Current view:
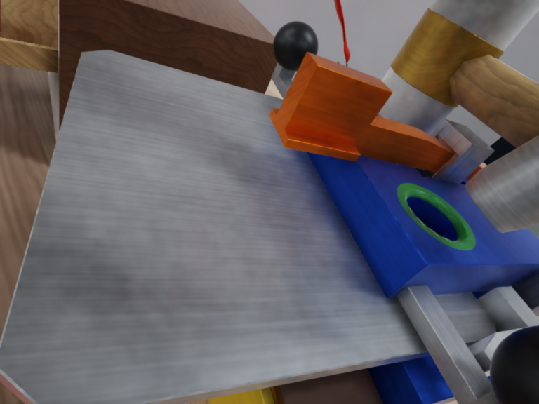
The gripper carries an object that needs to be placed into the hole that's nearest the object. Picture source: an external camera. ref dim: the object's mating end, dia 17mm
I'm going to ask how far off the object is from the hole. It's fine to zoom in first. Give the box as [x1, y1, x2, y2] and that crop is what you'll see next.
[319, 150, 539, 370]
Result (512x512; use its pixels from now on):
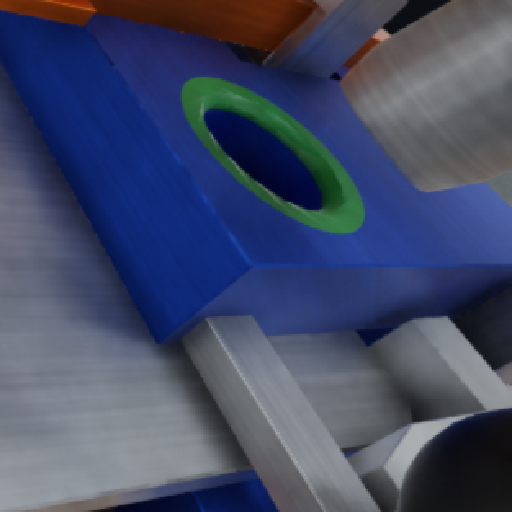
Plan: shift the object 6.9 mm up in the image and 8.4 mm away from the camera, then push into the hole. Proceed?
No. Swing the object's top 14° up in the image and 11° toward the camera, pivoting on its lower end. Then make that move, and push it straight in.
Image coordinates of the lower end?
[380, 135]
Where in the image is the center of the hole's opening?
[270, 148]
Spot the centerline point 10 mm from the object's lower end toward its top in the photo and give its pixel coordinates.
[481, 83]
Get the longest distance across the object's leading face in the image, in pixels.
149 px
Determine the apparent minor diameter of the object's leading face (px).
16 px
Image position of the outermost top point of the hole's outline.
[210, 96]
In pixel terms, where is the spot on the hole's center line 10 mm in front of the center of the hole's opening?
[329, 94]
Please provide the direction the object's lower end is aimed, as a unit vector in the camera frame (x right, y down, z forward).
[-0.65, 0.53, 0.54]
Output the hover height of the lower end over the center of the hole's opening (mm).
12.6 mm
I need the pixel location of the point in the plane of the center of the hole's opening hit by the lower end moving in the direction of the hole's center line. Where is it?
[295, 207]
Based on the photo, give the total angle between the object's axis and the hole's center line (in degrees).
17°
